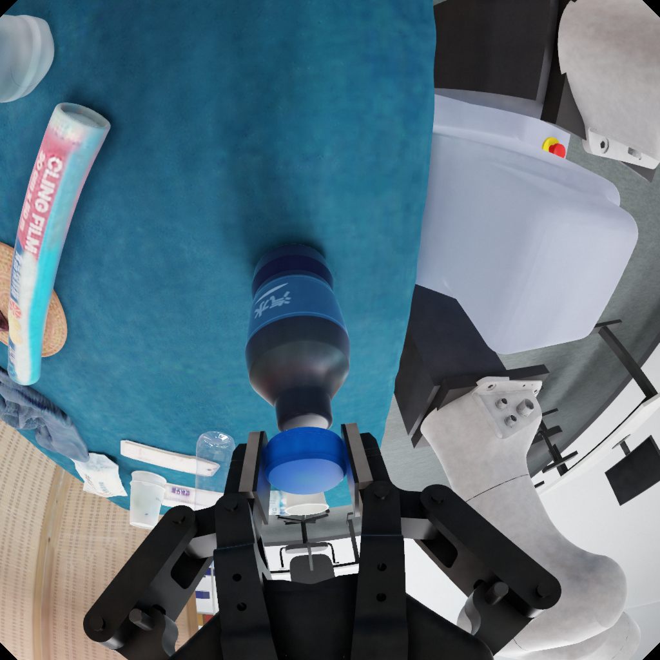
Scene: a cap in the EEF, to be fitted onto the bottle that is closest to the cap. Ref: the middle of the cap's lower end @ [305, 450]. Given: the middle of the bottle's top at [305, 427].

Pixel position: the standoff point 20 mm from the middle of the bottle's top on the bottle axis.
[309, 463]
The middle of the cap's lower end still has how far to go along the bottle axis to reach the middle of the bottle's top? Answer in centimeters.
1.68 cm
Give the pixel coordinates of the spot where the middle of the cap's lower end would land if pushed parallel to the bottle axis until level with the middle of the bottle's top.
[301, 418]
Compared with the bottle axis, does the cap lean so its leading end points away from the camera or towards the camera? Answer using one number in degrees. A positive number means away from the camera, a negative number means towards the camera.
11.1
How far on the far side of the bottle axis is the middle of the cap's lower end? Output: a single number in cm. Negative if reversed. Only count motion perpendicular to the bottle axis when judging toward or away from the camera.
-0.86
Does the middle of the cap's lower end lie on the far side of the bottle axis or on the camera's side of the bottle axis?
camera's side
